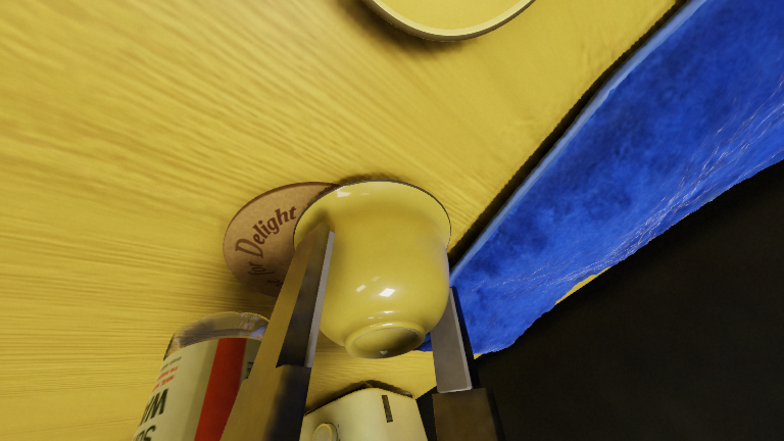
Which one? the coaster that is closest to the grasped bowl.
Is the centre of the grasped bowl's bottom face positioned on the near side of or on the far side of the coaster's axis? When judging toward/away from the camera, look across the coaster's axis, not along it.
Near side

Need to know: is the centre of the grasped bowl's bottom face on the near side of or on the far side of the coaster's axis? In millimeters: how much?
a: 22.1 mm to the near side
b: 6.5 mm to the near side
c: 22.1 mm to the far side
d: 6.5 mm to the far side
b

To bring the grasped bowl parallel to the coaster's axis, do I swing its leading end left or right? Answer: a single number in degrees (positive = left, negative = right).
9

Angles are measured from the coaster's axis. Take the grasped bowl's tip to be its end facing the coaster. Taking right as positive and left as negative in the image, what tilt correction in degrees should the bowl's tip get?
-9°

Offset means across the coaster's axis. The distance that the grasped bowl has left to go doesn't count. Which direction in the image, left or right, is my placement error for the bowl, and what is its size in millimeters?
Right, 34.4 mm

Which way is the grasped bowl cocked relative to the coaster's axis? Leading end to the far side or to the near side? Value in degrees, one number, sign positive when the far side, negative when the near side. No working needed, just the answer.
-1
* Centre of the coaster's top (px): (317, 253)
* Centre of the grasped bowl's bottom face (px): (375, 244)
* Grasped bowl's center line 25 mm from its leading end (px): (379, 280)
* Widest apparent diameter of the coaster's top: 170 px
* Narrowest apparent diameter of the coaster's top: 114 px
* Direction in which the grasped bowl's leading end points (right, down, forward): [-0.14, -0.66, 0.74]
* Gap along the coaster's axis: 9.8 mm
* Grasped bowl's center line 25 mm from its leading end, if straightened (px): (387, 278)
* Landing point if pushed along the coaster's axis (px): (371, 234)
